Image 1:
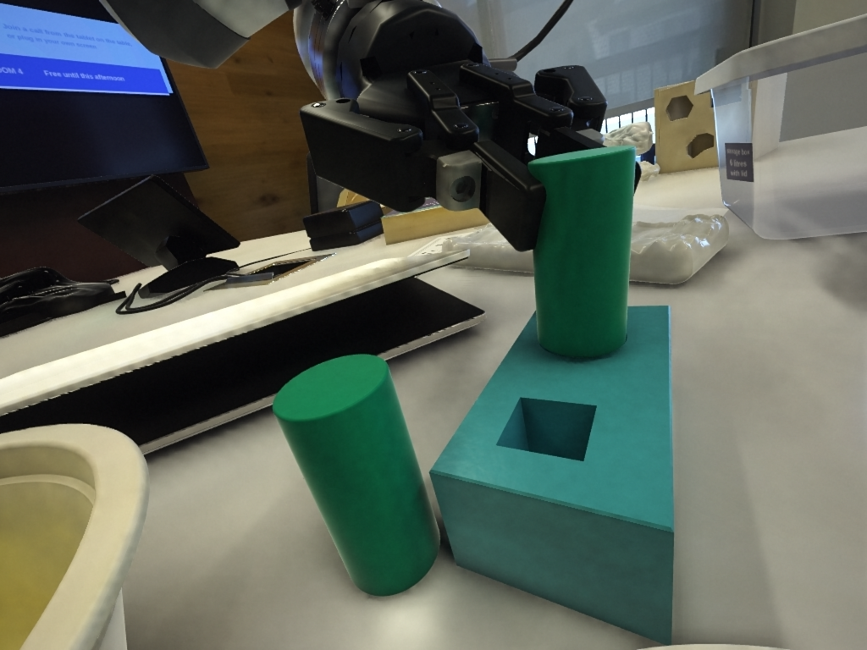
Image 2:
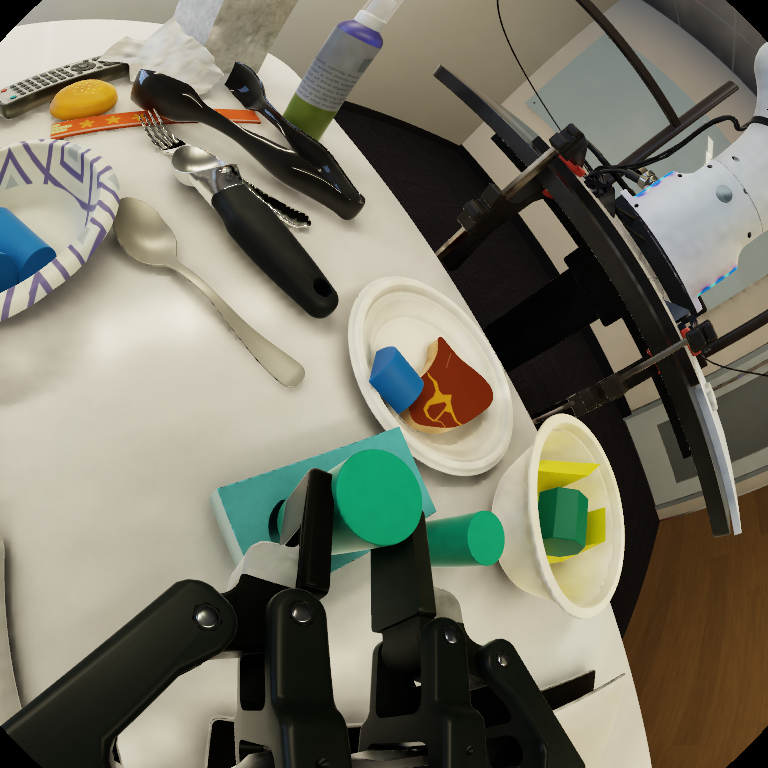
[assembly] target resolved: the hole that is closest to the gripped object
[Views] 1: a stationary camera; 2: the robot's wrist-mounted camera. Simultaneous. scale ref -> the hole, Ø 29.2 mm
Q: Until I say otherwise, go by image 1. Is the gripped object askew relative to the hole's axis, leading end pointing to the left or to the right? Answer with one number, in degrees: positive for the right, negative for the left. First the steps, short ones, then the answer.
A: Leading end at (580, 336)
50 mm back along its center line: (579, 185)
If it were straight, that would be at (567, 186)
The difference has a component of 12.4 px to the right
At about 3.69 px/mm, that's 12.4 / 3.69 = 3.4 mm
Its rear end leans asin(3.4 / 50) = 4° that way, so its leading end points to the left
=> -4
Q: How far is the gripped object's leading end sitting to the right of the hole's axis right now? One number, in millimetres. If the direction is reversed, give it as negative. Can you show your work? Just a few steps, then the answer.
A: Leading end at (580, 336), hole at (581, 336)
Gap along the axis ≈ 1.7 mm
Pushed straight in, it lands at (580, 341)
Its miss has a component of 1.0 px to the left
Scale that way ≈ 3.06 px/mm
Offset = 1.0 / 3.06 = 0.3 mm
=> -0.3
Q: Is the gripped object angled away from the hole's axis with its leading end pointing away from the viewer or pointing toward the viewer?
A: away
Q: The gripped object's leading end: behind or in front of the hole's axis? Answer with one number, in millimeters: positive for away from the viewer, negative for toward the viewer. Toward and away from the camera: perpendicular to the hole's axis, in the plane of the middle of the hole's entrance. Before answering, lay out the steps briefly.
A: Image 1: leading end at (580, 336), hole at (581, 336)
Image 2: leading end at (309, 524), hole at (302, 527)
Let g be the gap along the axis, d the offset away from image 1's camera, and s the offset to the right in image 1
s ≈ -0.3 mm
In image 1 it looks 0.1 mm out along the axis: 0.89 g + 0.45 d = 0.1
In image 2 it looks 3.4 mm out along the axis: 0.35 g - 0.84 d - 0.41 s = 3.4
Solving: g = 1.7 mm, d = -3.2 mm
=> -3.2
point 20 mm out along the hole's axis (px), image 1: (576, 283)
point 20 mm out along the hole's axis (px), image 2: (320, 525)
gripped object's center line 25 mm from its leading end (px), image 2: (333, 515)
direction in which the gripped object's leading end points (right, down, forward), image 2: [-0.52, 0.46, 0.71]
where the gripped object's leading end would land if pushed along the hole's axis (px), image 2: (308, 524)
